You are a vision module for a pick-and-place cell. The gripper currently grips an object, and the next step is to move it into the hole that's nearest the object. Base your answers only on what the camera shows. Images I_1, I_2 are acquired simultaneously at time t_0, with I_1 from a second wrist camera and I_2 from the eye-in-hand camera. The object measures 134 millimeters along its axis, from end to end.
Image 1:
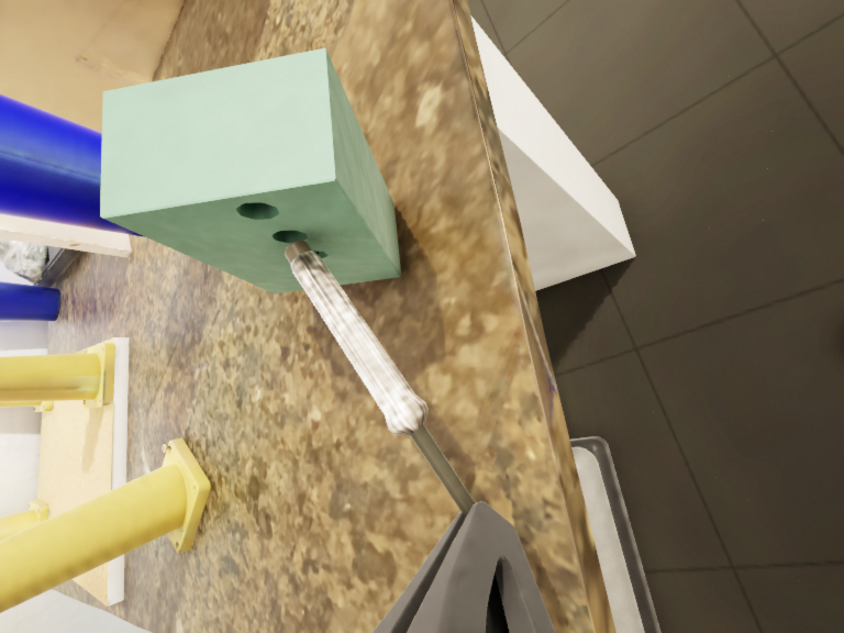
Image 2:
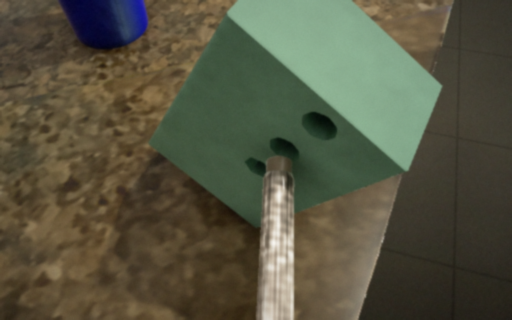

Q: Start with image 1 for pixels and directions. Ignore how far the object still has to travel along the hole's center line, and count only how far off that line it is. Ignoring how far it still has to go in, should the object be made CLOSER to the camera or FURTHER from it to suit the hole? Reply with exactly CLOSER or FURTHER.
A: CLOSER
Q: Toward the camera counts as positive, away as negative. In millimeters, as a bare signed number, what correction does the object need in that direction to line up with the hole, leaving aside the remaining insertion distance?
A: 1.4
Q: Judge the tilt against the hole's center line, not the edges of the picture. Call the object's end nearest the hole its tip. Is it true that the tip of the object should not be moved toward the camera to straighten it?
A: No
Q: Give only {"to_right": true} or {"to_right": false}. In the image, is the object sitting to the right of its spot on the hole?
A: {"to_right": true}
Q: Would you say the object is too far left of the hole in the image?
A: No
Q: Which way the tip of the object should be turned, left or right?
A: It should be turned to the right.
